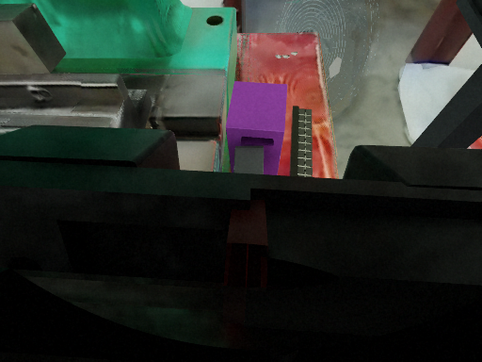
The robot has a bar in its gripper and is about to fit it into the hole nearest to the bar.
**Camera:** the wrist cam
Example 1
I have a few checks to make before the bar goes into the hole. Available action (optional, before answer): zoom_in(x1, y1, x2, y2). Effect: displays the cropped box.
zoom_in(200, 100, 300, 200)
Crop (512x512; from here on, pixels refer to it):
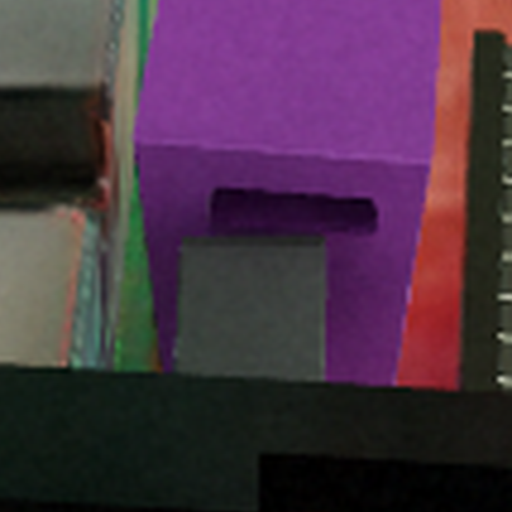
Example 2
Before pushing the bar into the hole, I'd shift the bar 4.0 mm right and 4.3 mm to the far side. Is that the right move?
Not yet. That move goes the wrong way. Tilt the bar's tail end 5 deg left and 14 deg to the near side, pivoting on its leading end. Turn it 2 deg clockwise, as seen from its tail end. Shift the bar 4.0 mm right and 4.3 mm to the near side. Then guide it straight in.
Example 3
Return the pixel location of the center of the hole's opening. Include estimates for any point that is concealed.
(291, 211)
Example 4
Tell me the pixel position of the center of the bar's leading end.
(253, 237)
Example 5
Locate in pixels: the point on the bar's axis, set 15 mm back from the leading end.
(249, 361)
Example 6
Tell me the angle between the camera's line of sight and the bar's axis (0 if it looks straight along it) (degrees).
68 deg
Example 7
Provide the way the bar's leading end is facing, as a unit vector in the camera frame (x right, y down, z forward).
[0.04, -0.97, 0.26]
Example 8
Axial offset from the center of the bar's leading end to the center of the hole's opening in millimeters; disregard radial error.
1.2 mm
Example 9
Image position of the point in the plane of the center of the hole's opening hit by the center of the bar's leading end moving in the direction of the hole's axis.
(254, 229)
